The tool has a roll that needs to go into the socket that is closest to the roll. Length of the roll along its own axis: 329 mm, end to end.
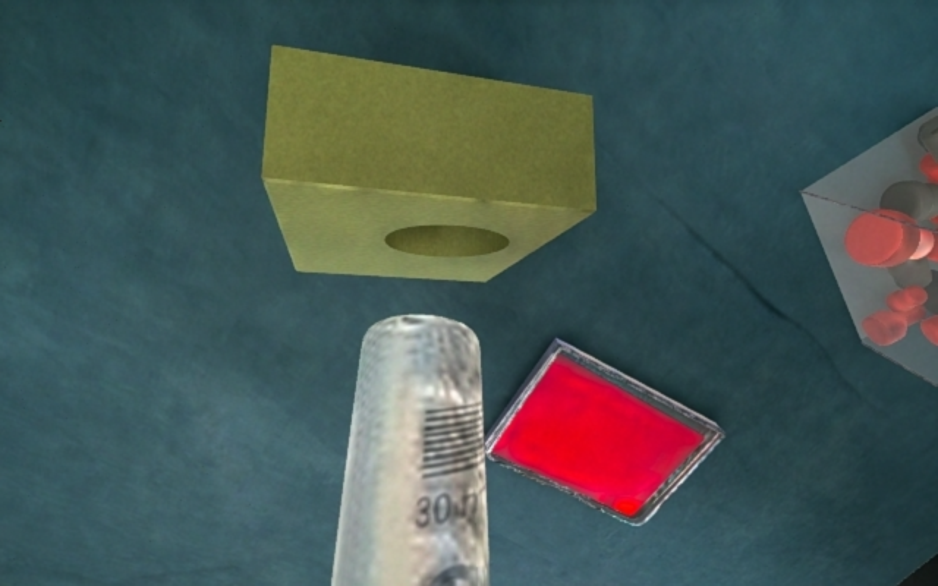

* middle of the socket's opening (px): [447, 242]
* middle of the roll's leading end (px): [421, 339]
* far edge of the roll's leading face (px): [422, 363]
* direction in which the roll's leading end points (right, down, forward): [-0.01, -0.85, 0.53]
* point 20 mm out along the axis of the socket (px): [446, 307]
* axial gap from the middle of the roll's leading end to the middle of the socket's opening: 29.1 mm
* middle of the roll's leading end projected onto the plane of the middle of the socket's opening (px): [423, 247]
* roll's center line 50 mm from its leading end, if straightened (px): [417, 512]
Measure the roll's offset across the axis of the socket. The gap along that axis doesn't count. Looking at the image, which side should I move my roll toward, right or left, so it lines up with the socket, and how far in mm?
Right, 7.2 mm
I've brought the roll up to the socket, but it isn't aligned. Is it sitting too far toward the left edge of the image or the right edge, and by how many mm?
The left edge, 7.2 mm
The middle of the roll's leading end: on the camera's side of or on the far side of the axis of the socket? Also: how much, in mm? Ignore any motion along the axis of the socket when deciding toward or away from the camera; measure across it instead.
far side, 5.9 mm
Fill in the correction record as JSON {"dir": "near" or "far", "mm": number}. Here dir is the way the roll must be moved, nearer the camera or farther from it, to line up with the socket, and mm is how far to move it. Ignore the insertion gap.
{"dir": "near", "mm": 5.9}
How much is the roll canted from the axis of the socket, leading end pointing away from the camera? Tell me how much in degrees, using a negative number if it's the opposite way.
23
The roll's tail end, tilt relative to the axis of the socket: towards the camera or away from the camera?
towards
